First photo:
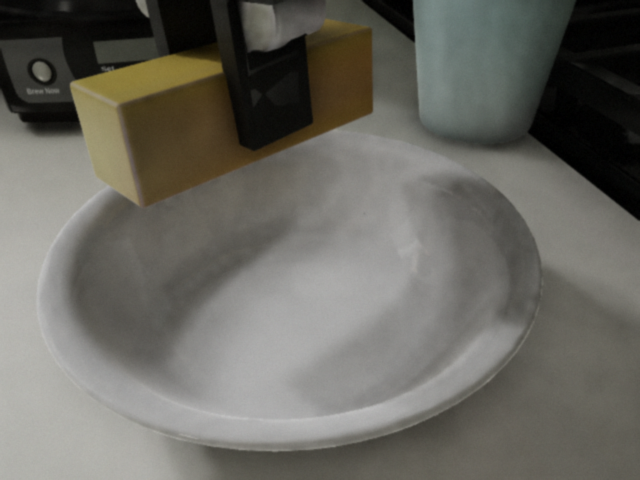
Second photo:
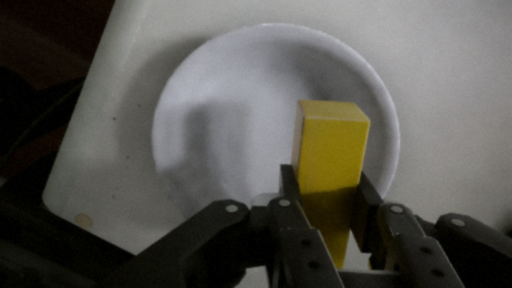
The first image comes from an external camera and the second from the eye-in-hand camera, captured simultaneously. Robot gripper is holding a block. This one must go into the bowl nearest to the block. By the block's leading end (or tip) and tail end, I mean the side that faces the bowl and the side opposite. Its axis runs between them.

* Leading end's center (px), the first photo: (245, 143)
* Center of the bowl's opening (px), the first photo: (289, 237)
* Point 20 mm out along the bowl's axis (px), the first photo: (286, 176)
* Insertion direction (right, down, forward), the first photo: [0.02, 0.80, 0.60]
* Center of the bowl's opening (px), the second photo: (272, 153)
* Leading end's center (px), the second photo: (315, 179)
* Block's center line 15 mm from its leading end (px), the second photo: (320, 194)
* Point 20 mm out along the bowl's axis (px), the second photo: (270, 168)
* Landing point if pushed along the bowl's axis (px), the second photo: (312, 163)
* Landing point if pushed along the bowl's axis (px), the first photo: (251, 201)

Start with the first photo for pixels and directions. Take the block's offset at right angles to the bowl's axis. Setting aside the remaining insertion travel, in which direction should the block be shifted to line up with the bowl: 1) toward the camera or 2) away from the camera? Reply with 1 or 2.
1

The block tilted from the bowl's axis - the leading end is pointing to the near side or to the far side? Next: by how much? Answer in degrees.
4 degrees to the near side

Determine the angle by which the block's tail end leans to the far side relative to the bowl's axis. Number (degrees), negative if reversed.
+4

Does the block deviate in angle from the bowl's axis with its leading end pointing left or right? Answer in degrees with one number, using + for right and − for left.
+2

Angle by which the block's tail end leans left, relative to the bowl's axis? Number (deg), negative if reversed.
+2

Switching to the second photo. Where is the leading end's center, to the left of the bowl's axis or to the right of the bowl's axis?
Right

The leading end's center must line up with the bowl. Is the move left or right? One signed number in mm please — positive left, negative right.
+22.3
